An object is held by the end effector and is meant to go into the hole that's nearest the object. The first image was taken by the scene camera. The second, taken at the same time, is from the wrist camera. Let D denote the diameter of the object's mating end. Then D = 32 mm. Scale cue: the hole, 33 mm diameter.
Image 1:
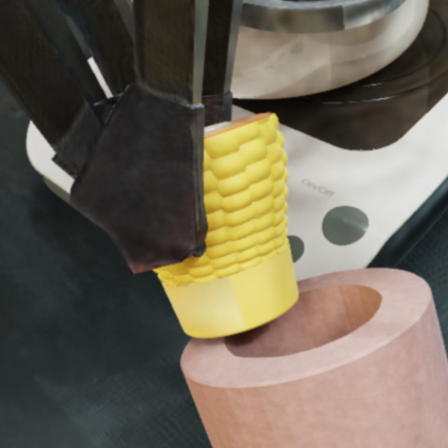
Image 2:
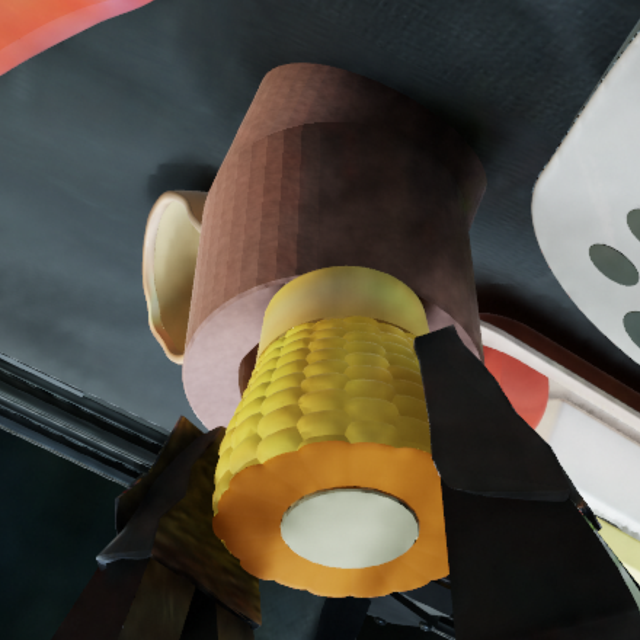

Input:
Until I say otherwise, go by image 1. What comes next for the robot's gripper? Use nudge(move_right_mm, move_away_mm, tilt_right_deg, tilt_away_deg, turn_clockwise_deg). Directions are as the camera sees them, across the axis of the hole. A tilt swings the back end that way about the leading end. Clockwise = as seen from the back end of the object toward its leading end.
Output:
nudge(11.7, -12.2, -1, 0, 0)
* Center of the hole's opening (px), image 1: (302, 318)
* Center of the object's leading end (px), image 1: (241, 312)
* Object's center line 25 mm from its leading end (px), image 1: (206, 202)
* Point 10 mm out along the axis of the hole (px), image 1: (288, 272)
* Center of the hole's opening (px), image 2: (332, 385)
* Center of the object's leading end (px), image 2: (344, 322)
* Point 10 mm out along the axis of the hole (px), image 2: (332, 431)
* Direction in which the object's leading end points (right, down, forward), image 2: [0.05, -0.70, 0.71]
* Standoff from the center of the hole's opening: 1.2 mm
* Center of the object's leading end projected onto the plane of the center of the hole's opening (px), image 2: (344, 317)
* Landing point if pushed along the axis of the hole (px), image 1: (243, 317)
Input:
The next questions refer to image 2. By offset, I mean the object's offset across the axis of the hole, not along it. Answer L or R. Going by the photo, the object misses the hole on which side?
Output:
R
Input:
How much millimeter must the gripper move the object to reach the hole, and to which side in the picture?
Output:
2.0 mm to the left
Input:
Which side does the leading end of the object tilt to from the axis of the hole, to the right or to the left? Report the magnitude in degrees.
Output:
Left, 1°
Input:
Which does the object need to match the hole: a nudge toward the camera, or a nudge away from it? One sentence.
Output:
It needs a nudge away from the camera.
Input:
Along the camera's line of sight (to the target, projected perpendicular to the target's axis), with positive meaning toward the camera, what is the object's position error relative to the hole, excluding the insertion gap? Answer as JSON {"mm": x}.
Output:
{"mm": 16.8}
